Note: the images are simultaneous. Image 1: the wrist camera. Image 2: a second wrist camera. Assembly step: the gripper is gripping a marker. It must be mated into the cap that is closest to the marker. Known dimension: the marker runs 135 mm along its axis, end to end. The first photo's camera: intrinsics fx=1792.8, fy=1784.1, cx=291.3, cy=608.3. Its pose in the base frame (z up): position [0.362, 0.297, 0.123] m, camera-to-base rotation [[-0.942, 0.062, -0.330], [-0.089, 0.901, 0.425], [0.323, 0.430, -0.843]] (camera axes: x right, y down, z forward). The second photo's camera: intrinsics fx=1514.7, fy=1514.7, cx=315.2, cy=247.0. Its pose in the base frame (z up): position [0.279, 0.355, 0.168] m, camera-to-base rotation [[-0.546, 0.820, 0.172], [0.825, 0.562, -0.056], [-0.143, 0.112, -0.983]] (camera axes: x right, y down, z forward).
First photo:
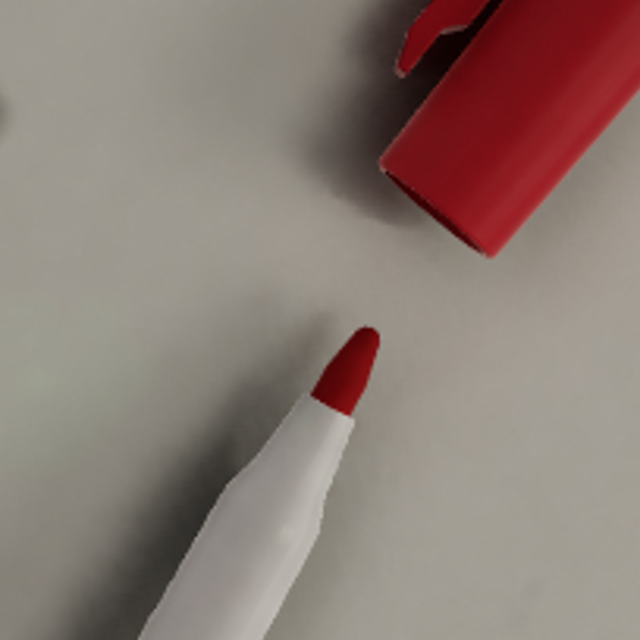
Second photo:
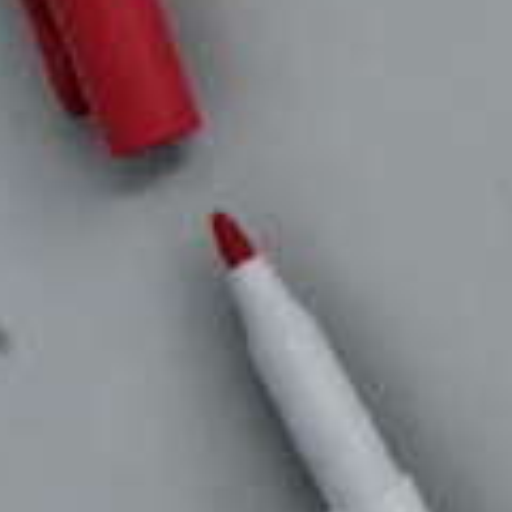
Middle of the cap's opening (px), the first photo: x=434, y=212
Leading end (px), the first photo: x=373, y=327
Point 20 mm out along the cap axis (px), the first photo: x=257, y=427
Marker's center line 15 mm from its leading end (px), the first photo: x=276, y=502
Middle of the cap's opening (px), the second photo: x=158, y=144
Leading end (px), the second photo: x=215, y=211
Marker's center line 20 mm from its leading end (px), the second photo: x=300, y=371
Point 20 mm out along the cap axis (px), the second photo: x=220, y=315
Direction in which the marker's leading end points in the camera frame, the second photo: [-0.47, -0.88, 0.05]
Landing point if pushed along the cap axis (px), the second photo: x=187, y=134
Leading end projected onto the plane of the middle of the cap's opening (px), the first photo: x=452, y=232

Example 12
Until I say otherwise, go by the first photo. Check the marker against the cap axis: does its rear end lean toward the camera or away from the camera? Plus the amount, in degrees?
0°

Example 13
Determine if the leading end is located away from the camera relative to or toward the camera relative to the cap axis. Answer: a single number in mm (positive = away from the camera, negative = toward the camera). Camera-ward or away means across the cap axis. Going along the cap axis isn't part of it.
+3

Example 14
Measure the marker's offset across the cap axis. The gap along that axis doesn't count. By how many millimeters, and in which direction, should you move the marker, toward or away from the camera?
3 mm toward the camera

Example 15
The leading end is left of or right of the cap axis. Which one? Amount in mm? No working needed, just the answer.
2 mm right

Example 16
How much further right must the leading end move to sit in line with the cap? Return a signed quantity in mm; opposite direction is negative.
-2

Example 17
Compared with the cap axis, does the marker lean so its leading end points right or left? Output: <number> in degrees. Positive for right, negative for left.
-11

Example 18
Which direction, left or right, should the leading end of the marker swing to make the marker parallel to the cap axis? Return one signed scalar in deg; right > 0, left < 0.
+11
